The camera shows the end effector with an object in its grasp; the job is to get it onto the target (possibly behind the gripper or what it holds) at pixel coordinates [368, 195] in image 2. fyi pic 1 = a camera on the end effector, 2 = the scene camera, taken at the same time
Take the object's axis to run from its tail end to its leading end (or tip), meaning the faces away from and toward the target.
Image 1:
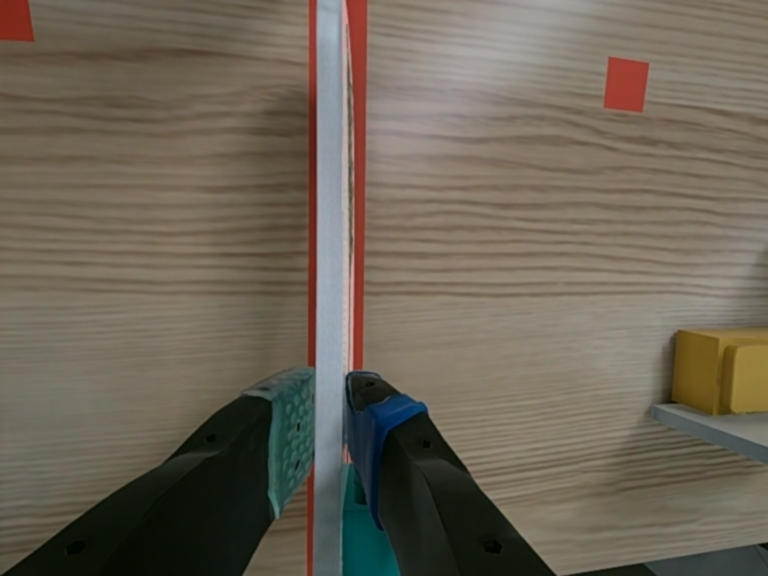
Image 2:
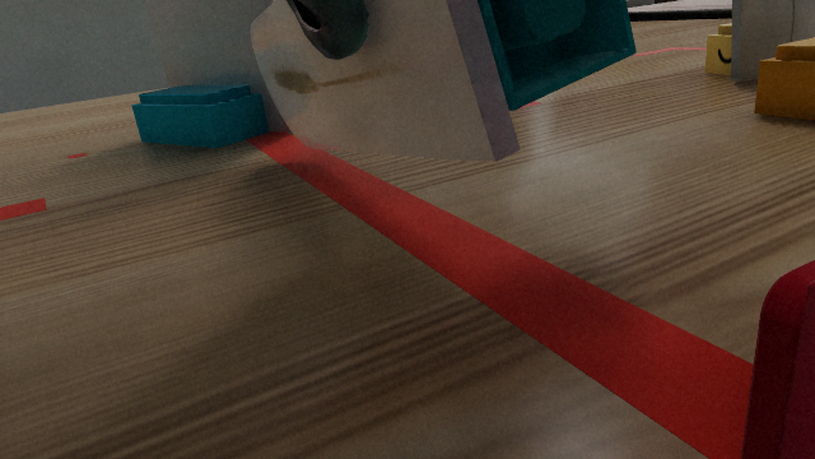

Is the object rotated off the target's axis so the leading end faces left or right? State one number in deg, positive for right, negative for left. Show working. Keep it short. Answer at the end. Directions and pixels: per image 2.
Leading end at (365, 151)
20 mm back along its center line: (340, 85)
If it were straight, that would be at (355, 82)
The difference has a component of 15.5 px left
At about 3.52 px/mm, that's 15.5 / 3.52 = 4.4 mm
Its tail end leans asin(4.4 / 20) = 13° that way, so its leading end points right
Answer: +13
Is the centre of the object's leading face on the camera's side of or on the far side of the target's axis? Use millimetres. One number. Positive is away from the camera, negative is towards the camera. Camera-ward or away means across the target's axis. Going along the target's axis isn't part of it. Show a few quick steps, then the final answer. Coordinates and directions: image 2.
Leading end at (365, 151), target at (368, 195)
Gap along the axis ≈ 13.4 mm
Pushed straight on, it lands at (371, 193)
Its miss has a component of 0.7 px away from the camera
Scale that way ≈ 1.0 px/mm
Offset = 0.7 / 1.0 = 0.7 mm
Answer: +0.7
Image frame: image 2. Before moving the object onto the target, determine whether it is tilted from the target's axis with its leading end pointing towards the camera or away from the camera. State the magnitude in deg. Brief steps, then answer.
If it were straight, the object would be seen about 77° from end-on
It's seen about 80° from end-on
Its tail end leans 80 - 77 = 3° away from the camera, so its leading end points towards the camera
Answer: Towards, 3°
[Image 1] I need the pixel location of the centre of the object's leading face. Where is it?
(344, 280)
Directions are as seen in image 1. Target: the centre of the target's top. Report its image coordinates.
(336, 278)
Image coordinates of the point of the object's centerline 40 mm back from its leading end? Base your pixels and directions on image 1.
(334, 268)
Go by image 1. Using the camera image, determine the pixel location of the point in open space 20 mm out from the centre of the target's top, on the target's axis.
(343, 282)
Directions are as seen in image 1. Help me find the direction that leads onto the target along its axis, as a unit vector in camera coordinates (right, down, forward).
[-0.22, -0.09, 0.97]
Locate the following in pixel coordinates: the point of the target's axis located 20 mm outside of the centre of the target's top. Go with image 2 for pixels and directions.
(359, 129)
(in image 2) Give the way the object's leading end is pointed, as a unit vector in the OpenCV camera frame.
[0.33, 0.89, 0.32]
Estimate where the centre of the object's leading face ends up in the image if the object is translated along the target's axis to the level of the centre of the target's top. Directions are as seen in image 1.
(339, 277)
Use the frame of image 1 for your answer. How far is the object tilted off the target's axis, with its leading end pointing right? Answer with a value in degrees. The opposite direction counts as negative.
+10
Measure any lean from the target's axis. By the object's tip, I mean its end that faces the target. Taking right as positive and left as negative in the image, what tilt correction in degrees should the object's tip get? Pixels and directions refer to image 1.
-10°
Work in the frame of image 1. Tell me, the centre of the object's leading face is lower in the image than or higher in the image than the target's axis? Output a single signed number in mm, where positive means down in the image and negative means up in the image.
-0.3
